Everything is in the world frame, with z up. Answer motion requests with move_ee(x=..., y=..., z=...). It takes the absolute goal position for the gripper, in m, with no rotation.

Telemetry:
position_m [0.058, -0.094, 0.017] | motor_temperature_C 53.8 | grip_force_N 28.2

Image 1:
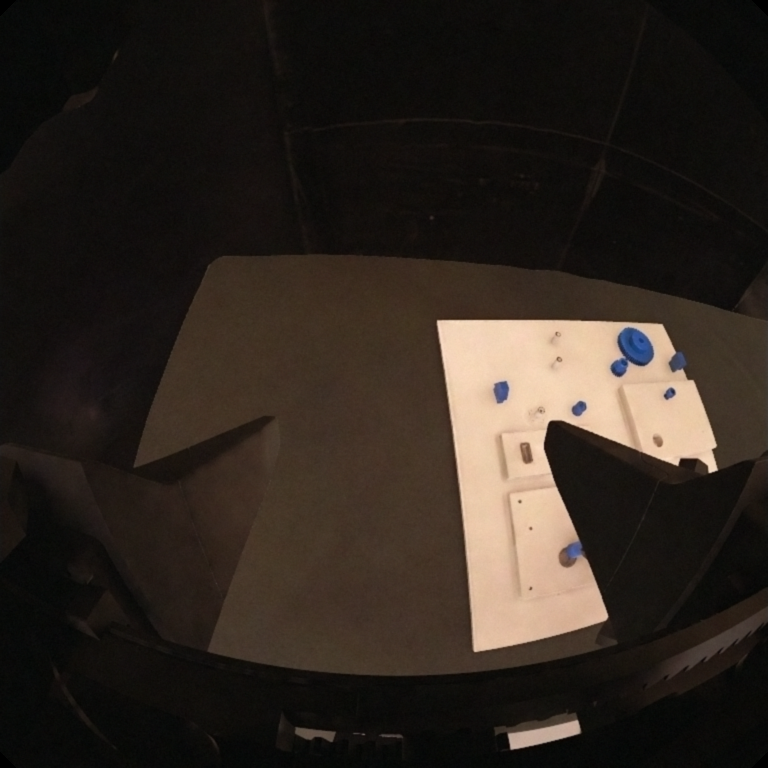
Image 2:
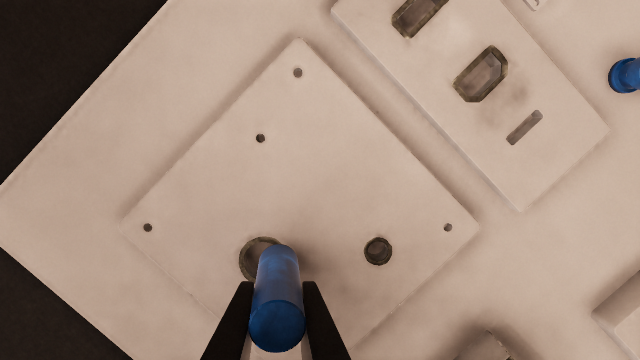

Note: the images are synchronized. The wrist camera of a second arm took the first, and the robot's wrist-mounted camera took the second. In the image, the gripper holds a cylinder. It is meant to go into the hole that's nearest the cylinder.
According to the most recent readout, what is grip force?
28.2 N

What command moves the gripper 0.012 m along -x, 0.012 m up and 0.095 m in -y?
move_ee(x=0.046, y=-0.189, z=0.029)
